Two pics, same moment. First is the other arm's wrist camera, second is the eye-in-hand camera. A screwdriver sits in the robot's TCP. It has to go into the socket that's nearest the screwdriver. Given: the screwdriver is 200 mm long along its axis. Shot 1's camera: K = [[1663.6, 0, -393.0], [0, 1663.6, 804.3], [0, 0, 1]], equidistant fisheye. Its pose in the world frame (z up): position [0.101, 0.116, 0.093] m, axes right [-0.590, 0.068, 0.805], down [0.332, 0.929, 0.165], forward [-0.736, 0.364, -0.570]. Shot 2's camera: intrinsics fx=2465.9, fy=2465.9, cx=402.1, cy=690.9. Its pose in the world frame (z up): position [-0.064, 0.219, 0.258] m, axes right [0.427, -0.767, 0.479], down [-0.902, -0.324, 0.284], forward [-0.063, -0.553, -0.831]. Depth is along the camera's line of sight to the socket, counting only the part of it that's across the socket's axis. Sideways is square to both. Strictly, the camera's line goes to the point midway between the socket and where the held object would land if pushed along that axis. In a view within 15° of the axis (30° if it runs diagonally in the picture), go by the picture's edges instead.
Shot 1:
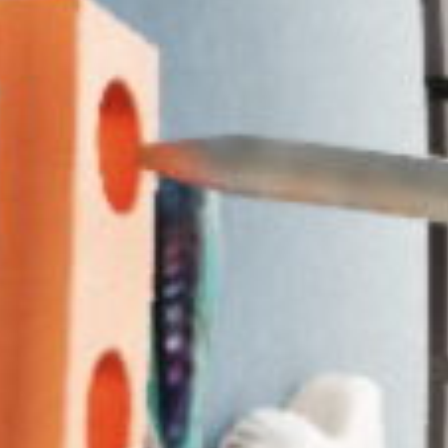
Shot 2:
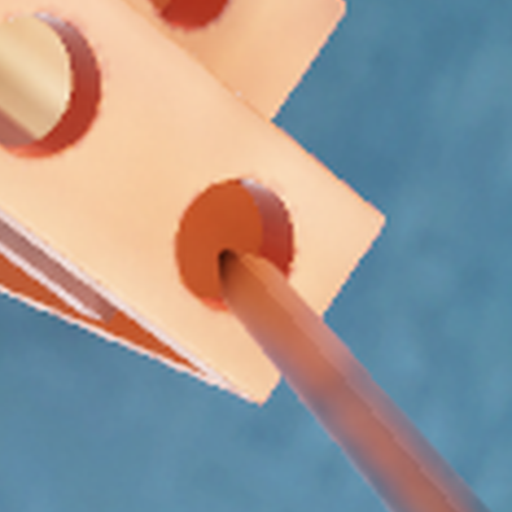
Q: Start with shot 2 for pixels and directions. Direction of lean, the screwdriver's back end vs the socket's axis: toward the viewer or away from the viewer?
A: Toward

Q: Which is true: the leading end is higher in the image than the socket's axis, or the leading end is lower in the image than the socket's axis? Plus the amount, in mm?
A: Lower, 1 mm

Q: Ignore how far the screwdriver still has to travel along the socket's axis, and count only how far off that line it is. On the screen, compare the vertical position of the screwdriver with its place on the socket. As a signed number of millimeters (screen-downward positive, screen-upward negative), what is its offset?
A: +1 mm

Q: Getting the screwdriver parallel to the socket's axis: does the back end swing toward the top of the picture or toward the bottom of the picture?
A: Up

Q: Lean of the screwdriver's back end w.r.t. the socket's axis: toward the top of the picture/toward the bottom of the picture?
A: Down
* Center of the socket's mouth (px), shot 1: (121, 146)
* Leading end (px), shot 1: (134, 155)
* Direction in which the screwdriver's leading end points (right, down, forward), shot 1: [-0.92, -0.16, 0.37]
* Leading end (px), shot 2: (227, 258)
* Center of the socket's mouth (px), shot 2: (237, 245)
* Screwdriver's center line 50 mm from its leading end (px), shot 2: (388, 450)
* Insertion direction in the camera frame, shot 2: [-0.48, -0.28, 0.83]
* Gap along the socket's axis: 1 mm
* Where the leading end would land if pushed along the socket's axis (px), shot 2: (223, 257)
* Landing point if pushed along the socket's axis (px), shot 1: (127, 155)
